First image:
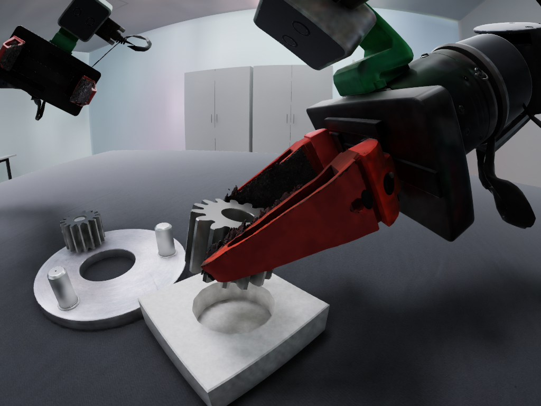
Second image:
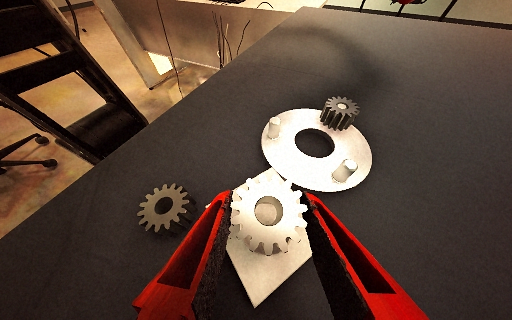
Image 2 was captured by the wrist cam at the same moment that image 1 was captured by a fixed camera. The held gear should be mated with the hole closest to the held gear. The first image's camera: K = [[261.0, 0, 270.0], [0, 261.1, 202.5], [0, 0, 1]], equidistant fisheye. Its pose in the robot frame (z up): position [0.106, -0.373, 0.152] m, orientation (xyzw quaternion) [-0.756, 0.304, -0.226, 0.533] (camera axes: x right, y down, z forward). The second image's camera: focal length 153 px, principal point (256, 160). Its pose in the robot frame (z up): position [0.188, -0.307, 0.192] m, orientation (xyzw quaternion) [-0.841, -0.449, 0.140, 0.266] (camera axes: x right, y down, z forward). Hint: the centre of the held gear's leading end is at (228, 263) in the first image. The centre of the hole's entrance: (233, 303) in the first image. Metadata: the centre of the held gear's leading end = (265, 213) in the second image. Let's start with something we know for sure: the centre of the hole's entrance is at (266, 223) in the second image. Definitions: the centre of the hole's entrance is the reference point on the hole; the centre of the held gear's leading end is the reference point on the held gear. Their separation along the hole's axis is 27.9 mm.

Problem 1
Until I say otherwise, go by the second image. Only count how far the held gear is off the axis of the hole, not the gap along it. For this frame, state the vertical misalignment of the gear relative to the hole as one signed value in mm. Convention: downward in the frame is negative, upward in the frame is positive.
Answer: +1 mm
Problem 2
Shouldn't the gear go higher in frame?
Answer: No
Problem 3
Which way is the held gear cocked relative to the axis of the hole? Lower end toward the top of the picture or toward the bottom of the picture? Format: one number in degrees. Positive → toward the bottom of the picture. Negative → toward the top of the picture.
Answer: -13
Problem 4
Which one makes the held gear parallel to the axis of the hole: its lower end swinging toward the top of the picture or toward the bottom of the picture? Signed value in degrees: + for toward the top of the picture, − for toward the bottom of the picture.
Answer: -13
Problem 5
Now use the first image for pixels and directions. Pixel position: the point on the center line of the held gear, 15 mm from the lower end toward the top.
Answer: (234, 235)
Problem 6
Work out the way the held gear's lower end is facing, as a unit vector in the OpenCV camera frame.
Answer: [-0.23, 0.93, 0.28]
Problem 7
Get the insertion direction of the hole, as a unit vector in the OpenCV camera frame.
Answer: [-0.02, 0.94, 0.33]
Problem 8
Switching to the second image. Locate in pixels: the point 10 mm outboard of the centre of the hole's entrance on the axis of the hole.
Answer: (267, 220)
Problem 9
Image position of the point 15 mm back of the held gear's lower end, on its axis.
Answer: (267, 211)
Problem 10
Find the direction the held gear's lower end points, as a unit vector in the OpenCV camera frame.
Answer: [-0.01, 0.38, 0.93]
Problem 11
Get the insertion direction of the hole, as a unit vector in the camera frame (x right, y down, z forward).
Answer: [0.00, 0.57, 0.82]
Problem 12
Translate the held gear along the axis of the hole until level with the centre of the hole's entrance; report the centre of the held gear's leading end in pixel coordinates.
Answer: (263, 222)
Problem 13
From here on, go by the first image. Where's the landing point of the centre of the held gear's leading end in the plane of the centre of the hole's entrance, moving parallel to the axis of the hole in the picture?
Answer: (232, 306)
